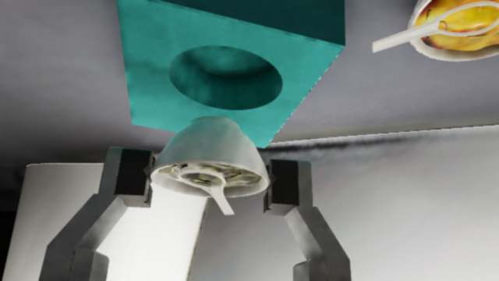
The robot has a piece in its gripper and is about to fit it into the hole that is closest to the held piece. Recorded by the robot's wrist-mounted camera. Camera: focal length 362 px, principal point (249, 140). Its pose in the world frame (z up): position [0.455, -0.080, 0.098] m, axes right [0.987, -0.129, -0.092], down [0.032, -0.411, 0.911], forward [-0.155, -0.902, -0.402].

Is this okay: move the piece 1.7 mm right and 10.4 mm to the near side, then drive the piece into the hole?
Not yet. Tilt the piece's rear end 3° left, pivoting on its leading end. Then make that move, and guide it straight in.
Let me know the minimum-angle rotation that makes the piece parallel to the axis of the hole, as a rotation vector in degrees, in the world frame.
[-1, -3, 0]
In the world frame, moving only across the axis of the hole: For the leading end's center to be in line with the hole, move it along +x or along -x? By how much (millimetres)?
4.5 mm +x
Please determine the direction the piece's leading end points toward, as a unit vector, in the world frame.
[-0.06, 0.02, -1.00]
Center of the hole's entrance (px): (225, 82)
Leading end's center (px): (214, 127)
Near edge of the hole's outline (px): (231, 46)
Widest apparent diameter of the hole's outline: 116 px
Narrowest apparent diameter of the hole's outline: 63 px
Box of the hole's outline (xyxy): [168, 45, 282, 110]
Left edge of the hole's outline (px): (168, 73)
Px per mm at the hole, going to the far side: 1.5
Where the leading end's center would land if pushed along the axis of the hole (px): (219, 95)
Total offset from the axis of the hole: 10.5 mm
